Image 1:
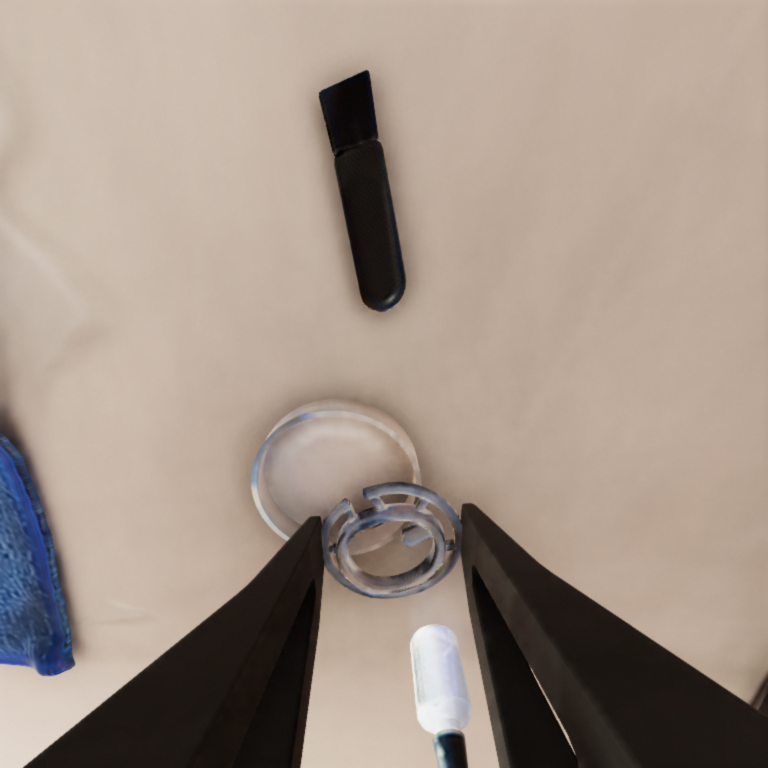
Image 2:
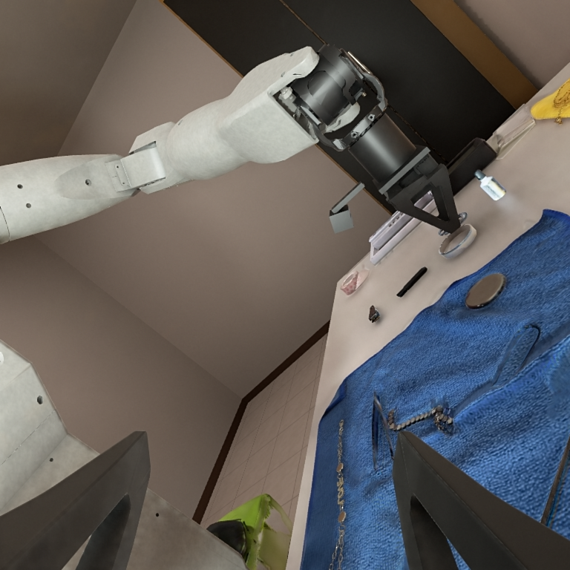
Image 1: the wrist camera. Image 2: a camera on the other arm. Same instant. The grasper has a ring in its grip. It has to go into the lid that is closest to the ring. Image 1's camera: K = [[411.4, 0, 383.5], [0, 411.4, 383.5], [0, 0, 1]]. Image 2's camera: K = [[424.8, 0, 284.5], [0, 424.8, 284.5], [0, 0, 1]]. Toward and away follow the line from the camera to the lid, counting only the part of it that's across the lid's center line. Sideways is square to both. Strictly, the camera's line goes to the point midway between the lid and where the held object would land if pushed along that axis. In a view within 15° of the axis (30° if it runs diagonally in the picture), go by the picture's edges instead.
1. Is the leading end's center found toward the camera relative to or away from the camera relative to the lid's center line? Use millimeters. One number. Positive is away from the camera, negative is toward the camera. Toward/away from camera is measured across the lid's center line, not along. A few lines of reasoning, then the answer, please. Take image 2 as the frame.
Image 2: leading end at x=453, y=225, lid at x=454, y=239
Image 1: leading end at x=388, y=540, lid at x=336, y=488
Let g be the gap along the axis, d the offset away from image 2's camera, and s the offset downward in image 2
s ≈ -10.7 mm
In image 2 it looks 13.0 mm out along the axis: 0.94 g + 0.35 d = 13.0
In image 1 it looks 16.2 mm across the axis (right is positive): 0.98 d - 0.21 s = 16.2
Solving: g = 8.5 mm, d = 14.2 mm
Final answer: 14.2
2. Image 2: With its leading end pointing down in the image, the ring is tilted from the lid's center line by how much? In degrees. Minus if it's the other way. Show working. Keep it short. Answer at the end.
Leading end at x=453, y=225
10 mm back along its center line: x=448, y=219
If it were straight, that would be at x=447, y=219
The difference has a component of 0.6 px up in the image
At about 0.88 px/mm, that's 0.6 / 0.88 = 0.7 mm
Its rear end leans asin(0.7 / 10) = 4° that way, so its leading end points down in the image
Final answer: 4
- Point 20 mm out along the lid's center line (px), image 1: x=327, y=538
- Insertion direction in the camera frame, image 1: [0.00, -0.34, 0.94]
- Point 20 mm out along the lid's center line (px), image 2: x=442, y=228
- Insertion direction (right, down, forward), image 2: [0.75, 0.64, 0.14]
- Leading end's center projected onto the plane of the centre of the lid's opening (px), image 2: x=458, y=229
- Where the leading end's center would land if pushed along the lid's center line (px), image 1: x=388, y=519
